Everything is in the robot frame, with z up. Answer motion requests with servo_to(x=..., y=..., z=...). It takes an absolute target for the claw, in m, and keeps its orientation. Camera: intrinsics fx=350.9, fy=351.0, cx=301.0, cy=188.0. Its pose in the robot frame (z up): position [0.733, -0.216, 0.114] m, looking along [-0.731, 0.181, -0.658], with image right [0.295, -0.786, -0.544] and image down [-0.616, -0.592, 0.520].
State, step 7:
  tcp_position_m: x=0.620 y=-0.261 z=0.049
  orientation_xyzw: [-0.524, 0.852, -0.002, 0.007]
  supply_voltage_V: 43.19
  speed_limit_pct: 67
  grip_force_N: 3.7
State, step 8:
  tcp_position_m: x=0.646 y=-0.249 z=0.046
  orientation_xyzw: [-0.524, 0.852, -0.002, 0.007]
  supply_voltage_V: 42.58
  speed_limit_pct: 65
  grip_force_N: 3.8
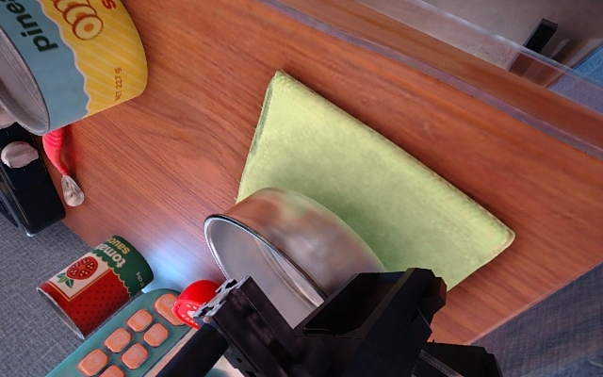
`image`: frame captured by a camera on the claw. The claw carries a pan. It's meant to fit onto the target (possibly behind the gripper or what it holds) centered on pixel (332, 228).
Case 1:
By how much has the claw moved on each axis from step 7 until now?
x=0.026 y=0.012 z=-0.003
